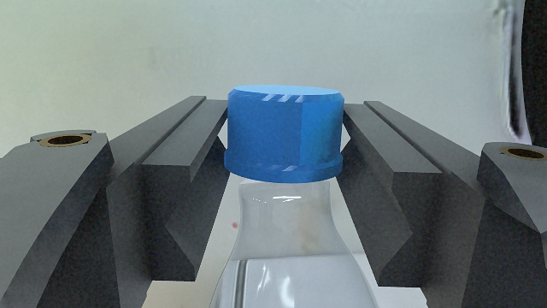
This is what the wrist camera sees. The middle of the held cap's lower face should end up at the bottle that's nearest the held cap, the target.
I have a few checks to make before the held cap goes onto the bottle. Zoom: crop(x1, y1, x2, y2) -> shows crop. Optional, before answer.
crop(200, 70, 390, 260)
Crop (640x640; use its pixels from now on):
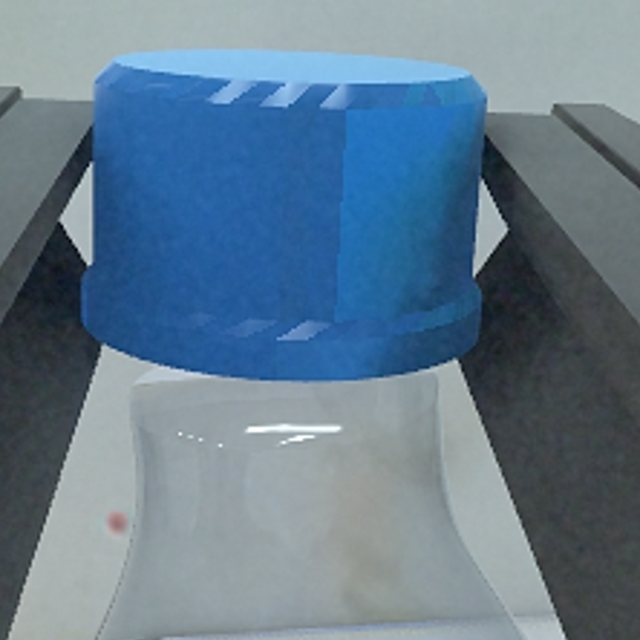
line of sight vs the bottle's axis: 72°
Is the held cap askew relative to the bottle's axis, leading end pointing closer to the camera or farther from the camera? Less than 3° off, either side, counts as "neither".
neither
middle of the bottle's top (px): (282, 382)
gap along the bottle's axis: 5.5 mm
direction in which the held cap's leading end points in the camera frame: [-0.03, 0.97, 0.26]
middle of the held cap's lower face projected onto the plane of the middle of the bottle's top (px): (284, 380)
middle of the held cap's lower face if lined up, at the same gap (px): (278, 319)
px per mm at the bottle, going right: 11.9
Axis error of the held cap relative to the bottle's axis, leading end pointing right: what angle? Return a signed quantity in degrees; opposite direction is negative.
-6
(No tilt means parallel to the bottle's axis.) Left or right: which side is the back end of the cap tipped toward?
Right
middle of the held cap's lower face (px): (279, 317)
